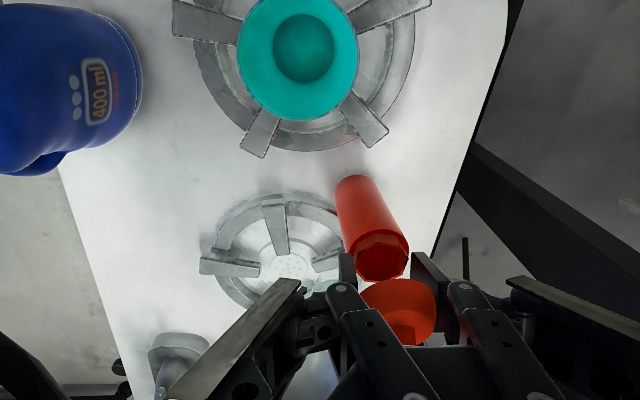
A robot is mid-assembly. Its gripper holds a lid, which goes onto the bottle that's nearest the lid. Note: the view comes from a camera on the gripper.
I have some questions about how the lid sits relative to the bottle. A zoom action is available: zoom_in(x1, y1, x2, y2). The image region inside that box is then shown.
zoom_in(280, 210, 460, 390)
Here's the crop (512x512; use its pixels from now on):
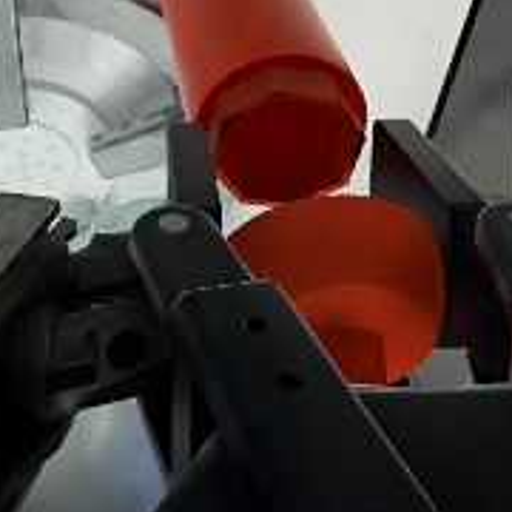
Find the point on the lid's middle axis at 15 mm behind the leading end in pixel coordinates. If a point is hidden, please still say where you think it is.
(343, 360)
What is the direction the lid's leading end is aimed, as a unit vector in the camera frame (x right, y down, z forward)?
[-0.01, -0.57, 0.82]
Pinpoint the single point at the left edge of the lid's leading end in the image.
(209, 291)
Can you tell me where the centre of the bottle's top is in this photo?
(286, 153)
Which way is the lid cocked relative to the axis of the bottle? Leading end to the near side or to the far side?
Near side
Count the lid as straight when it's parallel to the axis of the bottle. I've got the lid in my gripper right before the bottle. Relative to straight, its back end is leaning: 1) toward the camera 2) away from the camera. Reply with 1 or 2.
2
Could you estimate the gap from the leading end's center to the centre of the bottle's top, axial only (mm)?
31 mm
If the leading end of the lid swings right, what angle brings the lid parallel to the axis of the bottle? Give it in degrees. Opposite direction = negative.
-2
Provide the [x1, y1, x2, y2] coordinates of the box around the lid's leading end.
[206, 192, 437, 335]
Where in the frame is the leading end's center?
(321, 269)
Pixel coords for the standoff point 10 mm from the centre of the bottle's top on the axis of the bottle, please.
(297, 190)
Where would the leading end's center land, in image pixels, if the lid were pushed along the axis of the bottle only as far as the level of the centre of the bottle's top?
(284, 138)
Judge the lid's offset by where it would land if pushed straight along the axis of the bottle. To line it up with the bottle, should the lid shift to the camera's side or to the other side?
the other side
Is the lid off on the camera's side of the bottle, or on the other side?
the camera's side
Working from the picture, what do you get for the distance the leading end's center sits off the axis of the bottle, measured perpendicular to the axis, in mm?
4 mm
